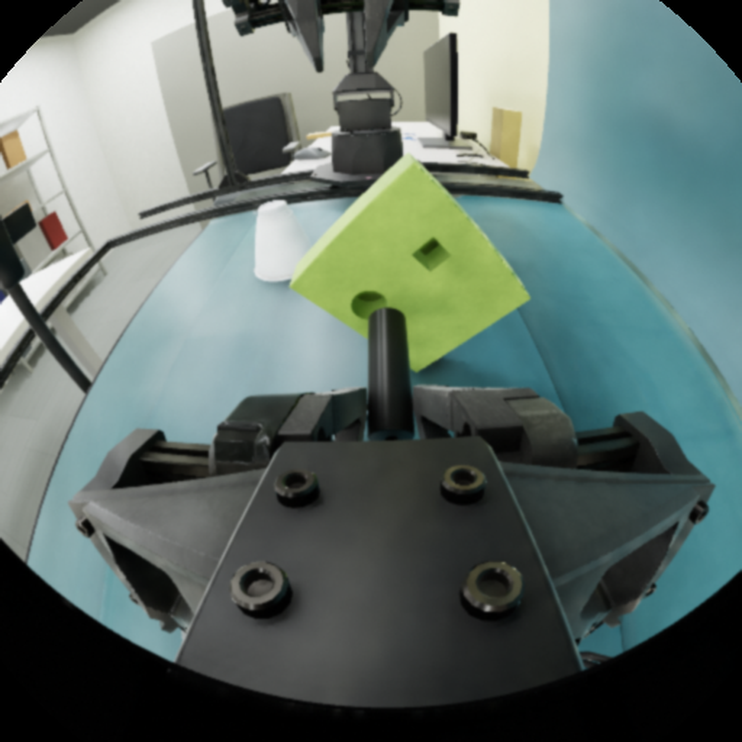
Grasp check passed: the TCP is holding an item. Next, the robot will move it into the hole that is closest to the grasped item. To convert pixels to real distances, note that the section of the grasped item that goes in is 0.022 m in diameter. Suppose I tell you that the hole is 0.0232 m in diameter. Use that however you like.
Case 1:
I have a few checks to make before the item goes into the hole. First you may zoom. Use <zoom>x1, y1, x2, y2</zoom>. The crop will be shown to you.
<zoom>280, 250, 480, 450</zoom>
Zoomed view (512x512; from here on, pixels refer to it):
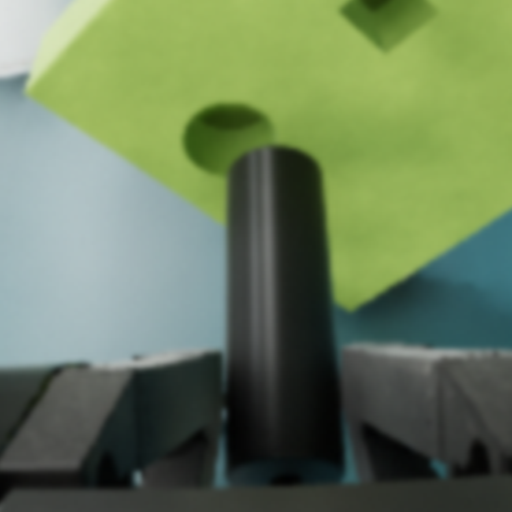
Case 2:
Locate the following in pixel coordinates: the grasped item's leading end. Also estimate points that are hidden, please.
(274, 177)
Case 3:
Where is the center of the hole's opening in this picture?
(230, 141)
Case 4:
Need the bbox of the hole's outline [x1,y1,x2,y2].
[182, 102, 277, 177]
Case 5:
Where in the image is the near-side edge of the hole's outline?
(227, 102)
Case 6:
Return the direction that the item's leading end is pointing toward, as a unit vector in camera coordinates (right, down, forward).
[0.00, -0.84, 0.55]
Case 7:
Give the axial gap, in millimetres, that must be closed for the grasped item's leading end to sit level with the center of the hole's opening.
18 mm
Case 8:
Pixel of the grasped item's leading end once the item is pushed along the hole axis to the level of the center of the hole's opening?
(271, 130)
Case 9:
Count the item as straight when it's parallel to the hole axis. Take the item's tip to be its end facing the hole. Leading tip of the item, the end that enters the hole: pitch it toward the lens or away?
Away
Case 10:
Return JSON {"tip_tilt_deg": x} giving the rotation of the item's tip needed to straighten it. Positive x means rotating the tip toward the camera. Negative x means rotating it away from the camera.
{"tip_tilt_deg": -8}
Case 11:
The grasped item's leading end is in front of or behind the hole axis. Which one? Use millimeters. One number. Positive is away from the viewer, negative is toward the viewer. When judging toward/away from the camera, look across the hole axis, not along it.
-3
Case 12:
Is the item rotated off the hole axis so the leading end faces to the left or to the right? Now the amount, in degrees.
0 deg
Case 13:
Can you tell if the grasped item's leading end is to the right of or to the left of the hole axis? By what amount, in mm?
10 mm right
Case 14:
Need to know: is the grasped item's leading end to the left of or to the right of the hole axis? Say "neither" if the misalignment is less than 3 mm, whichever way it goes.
Right
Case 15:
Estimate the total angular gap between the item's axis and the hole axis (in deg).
8
